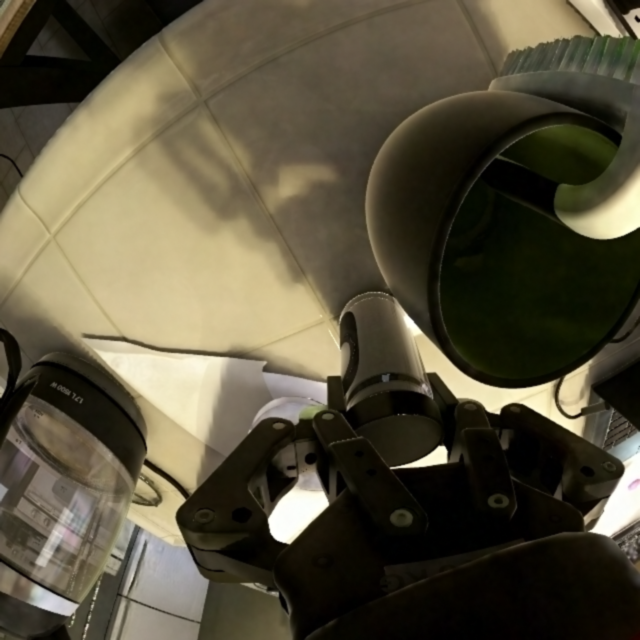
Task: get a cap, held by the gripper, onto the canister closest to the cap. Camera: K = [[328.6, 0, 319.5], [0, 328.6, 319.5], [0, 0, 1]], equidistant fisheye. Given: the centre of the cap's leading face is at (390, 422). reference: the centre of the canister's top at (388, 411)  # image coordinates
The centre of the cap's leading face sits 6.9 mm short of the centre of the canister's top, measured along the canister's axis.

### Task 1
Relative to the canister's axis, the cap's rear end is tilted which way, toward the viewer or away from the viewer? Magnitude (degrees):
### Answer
5° away
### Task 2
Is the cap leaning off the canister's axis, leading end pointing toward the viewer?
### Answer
yes
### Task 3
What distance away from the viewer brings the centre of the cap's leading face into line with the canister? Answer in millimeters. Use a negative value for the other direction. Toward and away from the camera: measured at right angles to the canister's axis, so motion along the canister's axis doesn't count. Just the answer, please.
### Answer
0.0
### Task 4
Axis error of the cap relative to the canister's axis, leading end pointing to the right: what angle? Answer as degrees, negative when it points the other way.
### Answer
-1
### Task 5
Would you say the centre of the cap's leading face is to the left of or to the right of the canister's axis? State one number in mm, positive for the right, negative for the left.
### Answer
-0.2
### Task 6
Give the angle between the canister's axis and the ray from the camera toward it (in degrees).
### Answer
49
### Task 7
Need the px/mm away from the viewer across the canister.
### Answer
1.4
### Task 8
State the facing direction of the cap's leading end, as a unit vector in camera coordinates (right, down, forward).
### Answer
[0.00, -0.60, 0.80]
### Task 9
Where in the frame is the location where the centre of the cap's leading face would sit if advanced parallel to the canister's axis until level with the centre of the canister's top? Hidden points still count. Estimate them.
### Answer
(388, 411)
